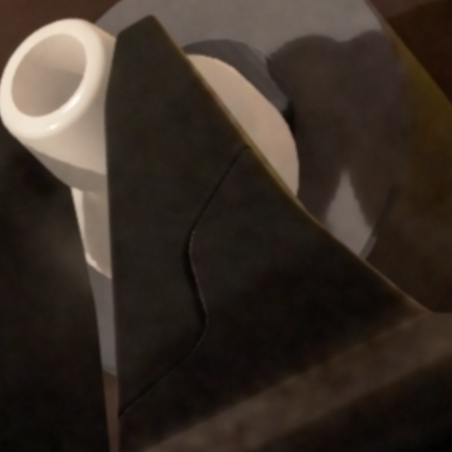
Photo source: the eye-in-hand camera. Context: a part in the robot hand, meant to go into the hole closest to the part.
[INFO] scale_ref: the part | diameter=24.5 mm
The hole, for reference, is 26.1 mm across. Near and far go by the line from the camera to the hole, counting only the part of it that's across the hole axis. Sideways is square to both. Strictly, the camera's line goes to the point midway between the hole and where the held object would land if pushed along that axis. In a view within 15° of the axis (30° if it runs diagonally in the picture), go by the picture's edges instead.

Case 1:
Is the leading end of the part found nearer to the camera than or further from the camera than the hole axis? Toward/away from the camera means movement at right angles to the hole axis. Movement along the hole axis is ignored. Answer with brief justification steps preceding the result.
Leading end at (197, 191), hole at (191, 140)
Gap along the axis ≈ 3.0 mm
Pushed straight in, it lands at (210, 201)
Its miss has a component of 51.8 px nearer to the camera
Scale that way ≈ 7.09 px/mm
Offset = 51.8 / 7.09 = 7.3 mm
Answer: nearer
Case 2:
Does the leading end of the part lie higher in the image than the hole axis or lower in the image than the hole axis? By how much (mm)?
lower, 4.0 mm
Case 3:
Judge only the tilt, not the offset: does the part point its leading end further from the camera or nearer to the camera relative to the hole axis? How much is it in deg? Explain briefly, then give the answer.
Leading end at (197, 191)
20 mm back along its center line: (97, 112)
If it were straight, that would be at (94, 111)
The difference has a component of 2.9 px nearer to the camera
At about 7.46 px/mm, that's 2.9 / 7.46 = 0.4 mm
Its back end leans asin(0.4 / 20) = 1° that way, so its leading end points further from the camera
Answer: further, 1 deg
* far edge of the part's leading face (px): (130, 135)
